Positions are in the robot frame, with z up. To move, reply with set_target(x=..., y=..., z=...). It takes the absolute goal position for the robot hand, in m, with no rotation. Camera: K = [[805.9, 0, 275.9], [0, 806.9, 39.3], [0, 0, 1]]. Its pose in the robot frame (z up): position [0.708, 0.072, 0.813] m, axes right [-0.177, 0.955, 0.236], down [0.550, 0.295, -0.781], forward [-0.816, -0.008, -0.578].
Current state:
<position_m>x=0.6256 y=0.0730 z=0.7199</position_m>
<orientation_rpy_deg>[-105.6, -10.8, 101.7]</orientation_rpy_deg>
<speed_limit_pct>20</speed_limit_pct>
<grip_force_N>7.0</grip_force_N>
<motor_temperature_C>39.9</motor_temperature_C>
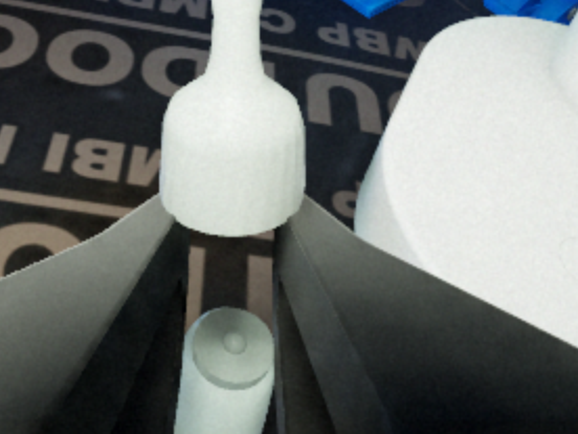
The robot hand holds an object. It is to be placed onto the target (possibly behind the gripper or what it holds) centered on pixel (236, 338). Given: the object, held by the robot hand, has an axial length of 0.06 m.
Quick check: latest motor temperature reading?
39.9 C

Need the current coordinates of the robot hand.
x=0.6256 y=0.0730 z=0.7199

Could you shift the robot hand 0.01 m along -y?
set_target(x=0.6256, y=0.0630, z=0.7199)
